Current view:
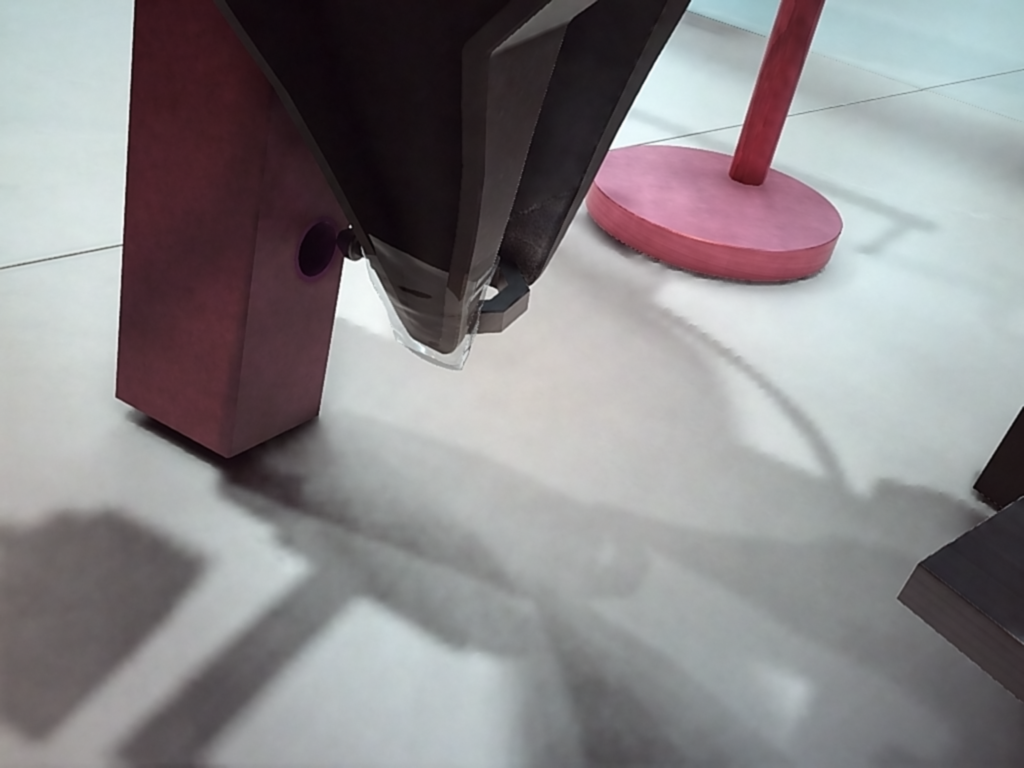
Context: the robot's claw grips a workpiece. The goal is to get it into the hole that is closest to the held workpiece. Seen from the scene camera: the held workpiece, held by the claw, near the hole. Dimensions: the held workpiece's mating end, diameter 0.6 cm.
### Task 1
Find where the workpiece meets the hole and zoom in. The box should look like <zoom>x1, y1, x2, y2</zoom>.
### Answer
<zoom>250, 150, 410, 310</zoom>
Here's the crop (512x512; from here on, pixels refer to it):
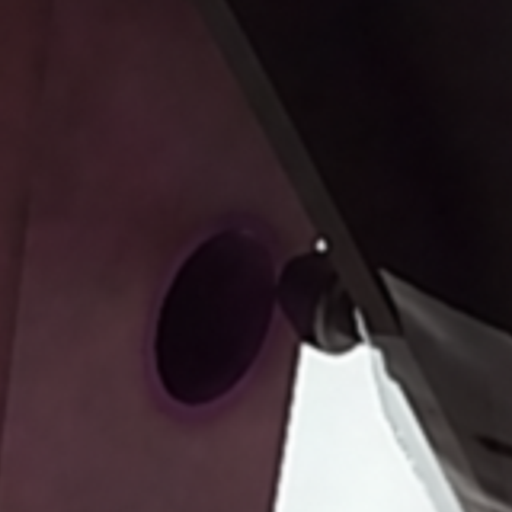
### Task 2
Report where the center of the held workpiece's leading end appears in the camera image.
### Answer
(291, 281)
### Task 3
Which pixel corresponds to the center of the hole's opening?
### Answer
(216, 318)
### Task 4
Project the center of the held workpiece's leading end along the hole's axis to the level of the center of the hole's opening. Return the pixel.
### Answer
(263, 269)
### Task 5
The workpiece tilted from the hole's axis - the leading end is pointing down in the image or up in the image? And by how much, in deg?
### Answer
up, 1 degree
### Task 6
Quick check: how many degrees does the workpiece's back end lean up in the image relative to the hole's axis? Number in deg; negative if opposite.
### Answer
-1
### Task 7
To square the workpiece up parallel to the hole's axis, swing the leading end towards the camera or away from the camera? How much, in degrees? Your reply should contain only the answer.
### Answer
towards, 1 degree
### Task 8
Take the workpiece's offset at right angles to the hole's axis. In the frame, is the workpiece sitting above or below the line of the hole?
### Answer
Above
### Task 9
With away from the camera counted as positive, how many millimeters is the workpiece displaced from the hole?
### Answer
2.5 mm
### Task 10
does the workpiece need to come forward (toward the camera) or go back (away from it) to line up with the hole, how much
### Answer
forward, 2.5 mm
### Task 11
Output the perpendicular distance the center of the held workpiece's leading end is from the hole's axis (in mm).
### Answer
4.3 mm
